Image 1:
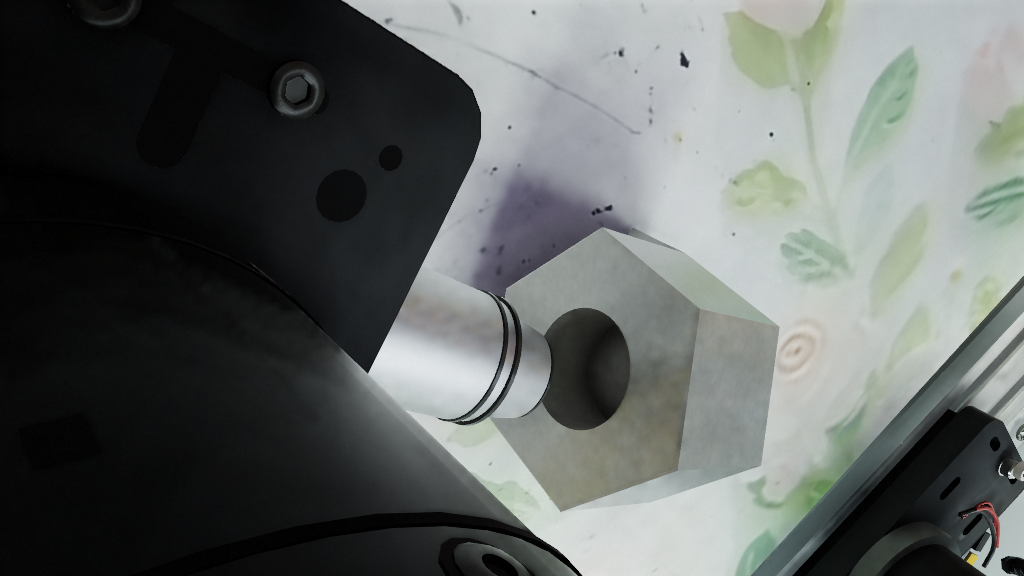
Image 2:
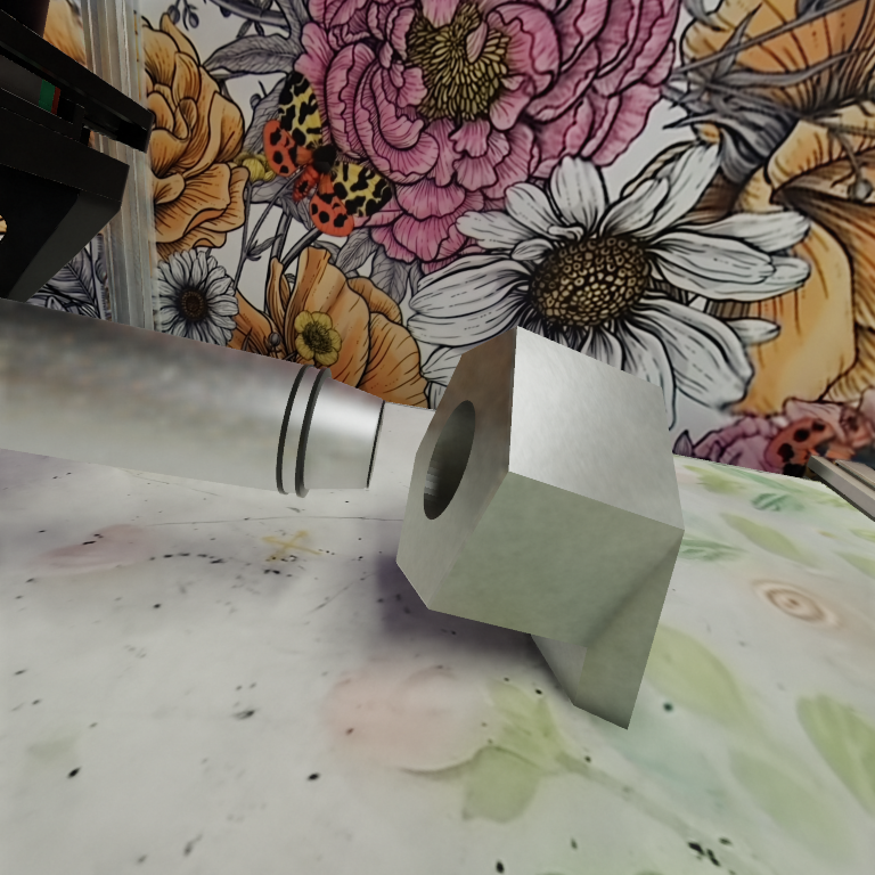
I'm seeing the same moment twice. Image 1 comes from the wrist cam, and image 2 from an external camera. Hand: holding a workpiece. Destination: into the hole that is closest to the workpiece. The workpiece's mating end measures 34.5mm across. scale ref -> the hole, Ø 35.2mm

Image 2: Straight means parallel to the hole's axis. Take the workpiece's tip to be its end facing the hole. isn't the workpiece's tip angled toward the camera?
yes
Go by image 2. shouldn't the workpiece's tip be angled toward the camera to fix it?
no
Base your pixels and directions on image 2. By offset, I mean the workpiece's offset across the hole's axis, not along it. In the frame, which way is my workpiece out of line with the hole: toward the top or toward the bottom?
bottom
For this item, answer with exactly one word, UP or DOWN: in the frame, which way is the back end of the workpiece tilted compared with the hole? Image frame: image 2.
DOWN
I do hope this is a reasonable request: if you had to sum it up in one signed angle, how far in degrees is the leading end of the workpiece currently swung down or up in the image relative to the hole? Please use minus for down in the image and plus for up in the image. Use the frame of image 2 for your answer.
+7°
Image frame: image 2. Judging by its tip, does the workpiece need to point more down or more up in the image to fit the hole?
down
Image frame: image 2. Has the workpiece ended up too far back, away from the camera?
No
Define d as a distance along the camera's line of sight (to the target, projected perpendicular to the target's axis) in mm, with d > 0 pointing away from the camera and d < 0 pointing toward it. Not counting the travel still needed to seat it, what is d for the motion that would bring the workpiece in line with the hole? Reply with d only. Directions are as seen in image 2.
3.3
